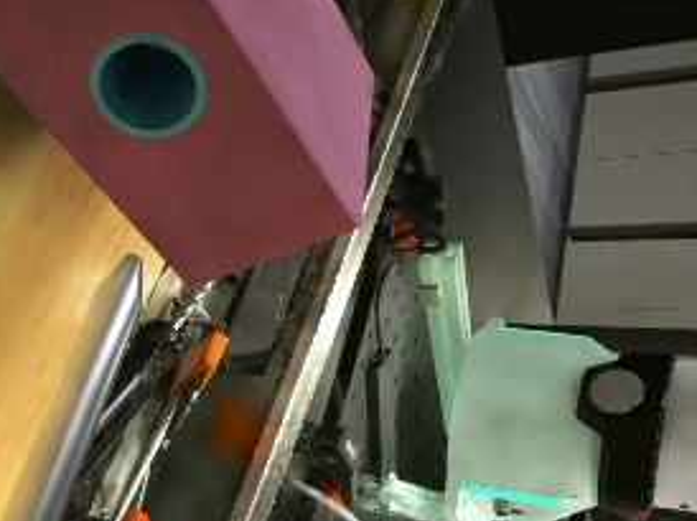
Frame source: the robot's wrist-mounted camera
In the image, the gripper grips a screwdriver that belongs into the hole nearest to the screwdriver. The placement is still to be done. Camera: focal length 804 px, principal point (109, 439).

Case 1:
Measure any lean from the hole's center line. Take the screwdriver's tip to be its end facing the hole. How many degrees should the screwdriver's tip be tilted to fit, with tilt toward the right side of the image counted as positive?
-6°

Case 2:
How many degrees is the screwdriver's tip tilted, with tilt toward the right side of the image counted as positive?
6°

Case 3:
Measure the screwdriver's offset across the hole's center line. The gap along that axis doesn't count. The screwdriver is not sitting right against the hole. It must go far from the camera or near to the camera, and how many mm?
Near to the camera, by 0.9 mm.

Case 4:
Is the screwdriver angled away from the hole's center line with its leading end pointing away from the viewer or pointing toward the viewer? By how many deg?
10° toward
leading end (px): (134, 258)
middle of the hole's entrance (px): (147, 89)
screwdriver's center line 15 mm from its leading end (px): (72, 409)
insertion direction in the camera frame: [0.21, -0.84, 0.49]
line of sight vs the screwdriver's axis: 58°
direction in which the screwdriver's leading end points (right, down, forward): [0.34, -0.88, 0.33]

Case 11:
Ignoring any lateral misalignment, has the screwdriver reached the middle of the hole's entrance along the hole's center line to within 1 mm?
no
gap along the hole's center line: 20.6 mm
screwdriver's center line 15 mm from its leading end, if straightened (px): (95, 401)
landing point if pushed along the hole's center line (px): (175, 105)
